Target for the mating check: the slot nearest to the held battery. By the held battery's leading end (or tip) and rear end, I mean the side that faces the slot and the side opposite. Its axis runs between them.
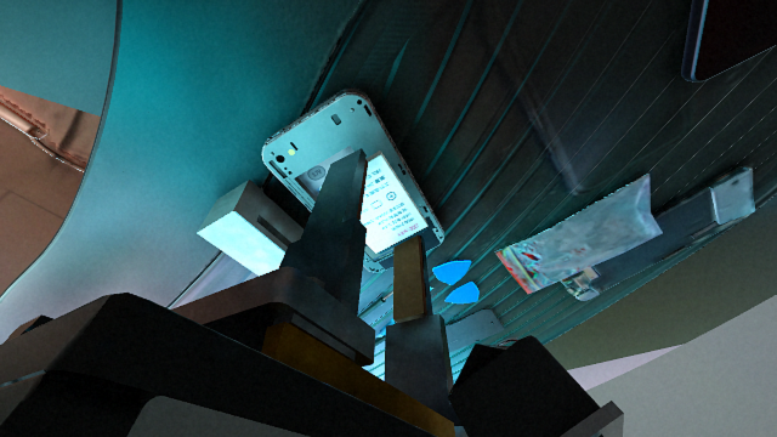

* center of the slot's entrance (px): [292, 247]
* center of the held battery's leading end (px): [351, 224]
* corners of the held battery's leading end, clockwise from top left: [319, 187], [376, 250], [377, 255], [319, 192]
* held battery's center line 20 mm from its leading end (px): [384, 205]
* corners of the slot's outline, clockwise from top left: [259, 214], [321, 268], [321, 275], [256, 221]
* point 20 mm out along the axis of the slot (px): [321, 232]
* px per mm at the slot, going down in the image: 1.8
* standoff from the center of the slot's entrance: 39.2 mm
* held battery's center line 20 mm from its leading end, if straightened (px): [384, 206]
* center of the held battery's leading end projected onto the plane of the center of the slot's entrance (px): [290, 256]

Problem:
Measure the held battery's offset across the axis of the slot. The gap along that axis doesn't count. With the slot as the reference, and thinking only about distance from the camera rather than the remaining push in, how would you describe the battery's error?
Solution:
Closer to the camera than the target

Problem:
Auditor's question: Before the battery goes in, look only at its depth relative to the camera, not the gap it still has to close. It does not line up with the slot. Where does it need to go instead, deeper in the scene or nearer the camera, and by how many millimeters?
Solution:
Deeper in the scene, 6.4 mm

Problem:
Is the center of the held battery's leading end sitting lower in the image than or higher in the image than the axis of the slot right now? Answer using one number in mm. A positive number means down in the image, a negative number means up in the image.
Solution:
+3.8

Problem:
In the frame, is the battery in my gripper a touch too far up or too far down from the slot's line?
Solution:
down
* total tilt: 2°
